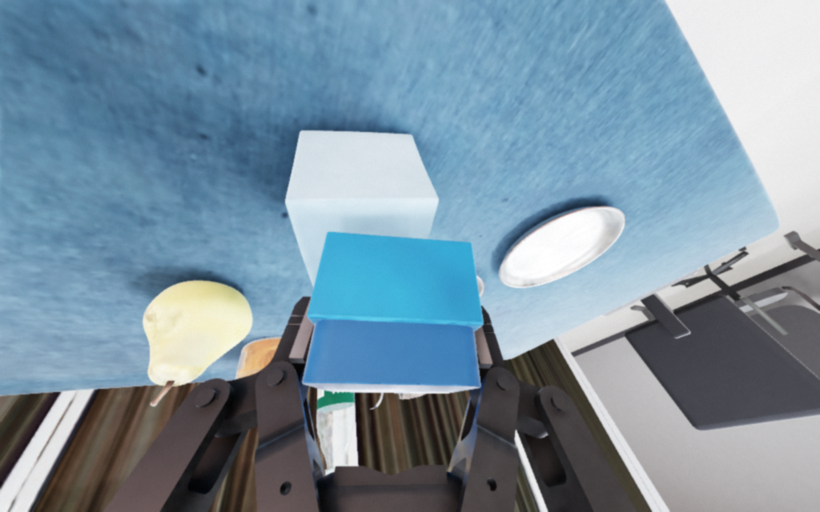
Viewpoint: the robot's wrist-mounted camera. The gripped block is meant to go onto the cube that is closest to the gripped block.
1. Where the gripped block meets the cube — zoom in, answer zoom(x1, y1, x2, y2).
zoom(180, 150, 510, 480)
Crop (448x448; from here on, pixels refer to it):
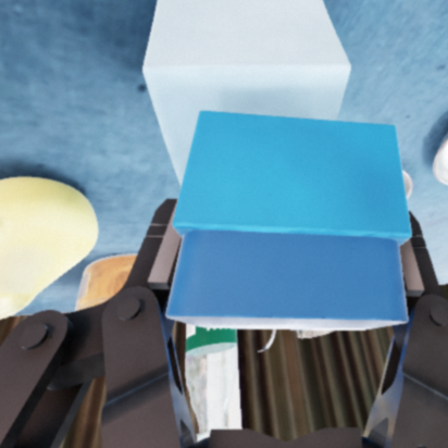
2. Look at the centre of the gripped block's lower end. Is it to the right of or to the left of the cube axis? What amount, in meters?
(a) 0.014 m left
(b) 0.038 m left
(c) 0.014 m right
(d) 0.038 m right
c
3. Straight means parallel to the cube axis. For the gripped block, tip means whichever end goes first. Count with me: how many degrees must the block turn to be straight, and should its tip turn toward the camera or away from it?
7 degrees, away from the camera.
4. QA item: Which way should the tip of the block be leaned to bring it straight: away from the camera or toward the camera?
The tip should be leaned 7° away from the camera.
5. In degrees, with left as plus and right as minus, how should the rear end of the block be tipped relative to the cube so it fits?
-12°
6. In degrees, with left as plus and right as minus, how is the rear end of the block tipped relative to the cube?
+12°
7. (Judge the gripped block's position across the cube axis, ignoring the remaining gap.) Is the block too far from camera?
Yes
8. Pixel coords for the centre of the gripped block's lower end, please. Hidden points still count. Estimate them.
(293, 164)
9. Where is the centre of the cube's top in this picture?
(253, 140)
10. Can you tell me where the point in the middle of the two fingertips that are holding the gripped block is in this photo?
(291, 206)
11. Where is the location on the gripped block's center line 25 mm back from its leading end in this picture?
(291, 226)
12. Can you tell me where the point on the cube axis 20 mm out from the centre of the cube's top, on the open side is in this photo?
(258, 182)
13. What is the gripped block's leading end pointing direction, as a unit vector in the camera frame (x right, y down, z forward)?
[0.01, -0.85, 0.53]
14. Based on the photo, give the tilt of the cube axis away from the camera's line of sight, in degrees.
50
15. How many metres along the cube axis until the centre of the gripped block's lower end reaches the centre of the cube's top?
0.012 m
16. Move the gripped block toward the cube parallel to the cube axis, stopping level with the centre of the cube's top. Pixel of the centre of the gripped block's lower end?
(289, 141)
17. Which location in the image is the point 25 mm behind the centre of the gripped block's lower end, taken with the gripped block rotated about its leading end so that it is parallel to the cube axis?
(305, 222)
